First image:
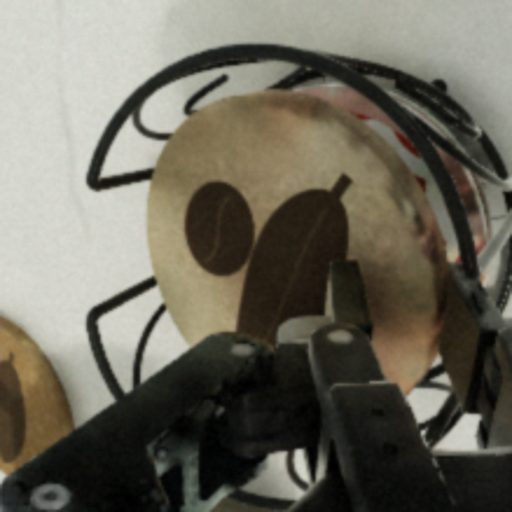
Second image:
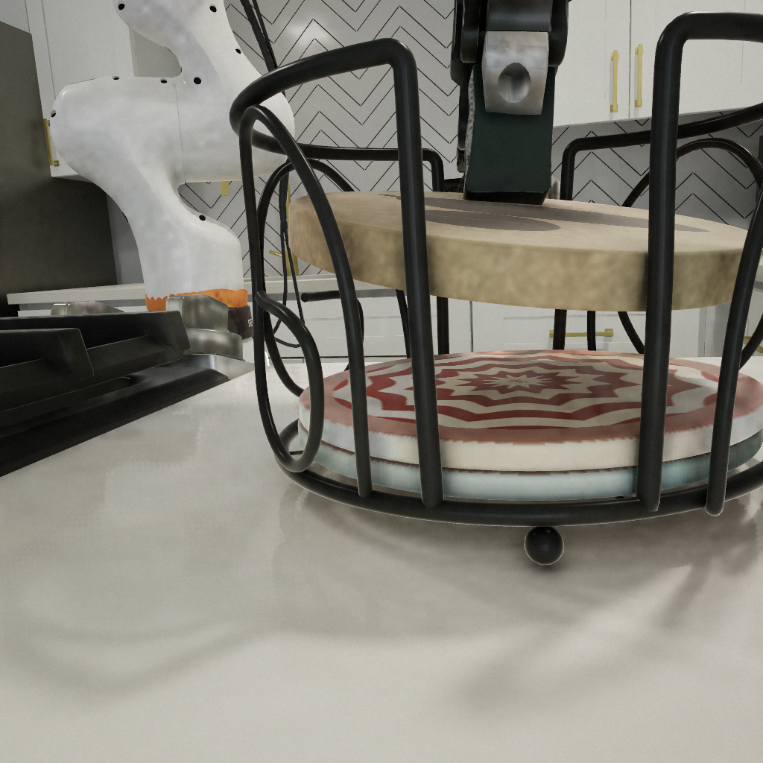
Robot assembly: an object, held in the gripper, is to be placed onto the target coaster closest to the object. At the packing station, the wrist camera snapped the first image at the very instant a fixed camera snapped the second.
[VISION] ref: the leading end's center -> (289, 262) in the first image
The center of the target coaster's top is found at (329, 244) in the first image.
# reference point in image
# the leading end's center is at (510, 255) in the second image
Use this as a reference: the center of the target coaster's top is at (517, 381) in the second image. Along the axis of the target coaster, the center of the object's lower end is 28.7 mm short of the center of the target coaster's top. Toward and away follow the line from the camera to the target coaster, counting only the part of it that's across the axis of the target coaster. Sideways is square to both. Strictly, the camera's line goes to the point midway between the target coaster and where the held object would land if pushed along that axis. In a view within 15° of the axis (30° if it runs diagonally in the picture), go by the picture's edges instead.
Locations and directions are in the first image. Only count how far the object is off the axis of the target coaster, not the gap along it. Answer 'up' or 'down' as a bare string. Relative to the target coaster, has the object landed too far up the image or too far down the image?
up
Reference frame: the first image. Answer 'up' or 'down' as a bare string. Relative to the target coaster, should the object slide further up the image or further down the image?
down
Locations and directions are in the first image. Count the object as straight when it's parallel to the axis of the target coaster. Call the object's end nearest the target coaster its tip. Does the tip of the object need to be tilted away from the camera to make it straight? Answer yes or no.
yes
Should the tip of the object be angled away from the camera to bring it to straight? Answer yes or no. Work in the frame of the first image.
yes
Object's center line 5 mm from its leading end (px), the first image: (279, 268)
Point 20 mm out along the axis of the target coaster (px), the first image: (303, 259)
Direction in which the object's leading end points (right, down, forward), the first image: [0.62, -0.22, 0.76]
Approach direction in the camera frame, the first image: [0.48, -0.12, 0.87]
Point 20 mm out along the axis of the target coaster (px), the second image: (516, 294)
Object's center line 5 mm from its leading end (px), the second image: (513, 233)
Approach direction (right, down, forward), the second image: [0.05, 0.98, 0.18]
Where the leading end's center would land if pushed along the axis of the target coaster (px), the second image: (513, 381)
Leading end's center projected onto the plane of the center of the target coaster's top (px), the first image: (328, 240)
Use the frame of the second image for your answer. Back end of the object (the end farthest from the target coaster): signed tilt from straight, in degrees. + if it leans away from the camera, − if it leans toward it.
-8°
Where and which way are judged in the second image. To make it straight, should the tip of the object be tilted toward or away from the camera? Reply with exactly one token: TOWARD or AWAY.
TOWARD
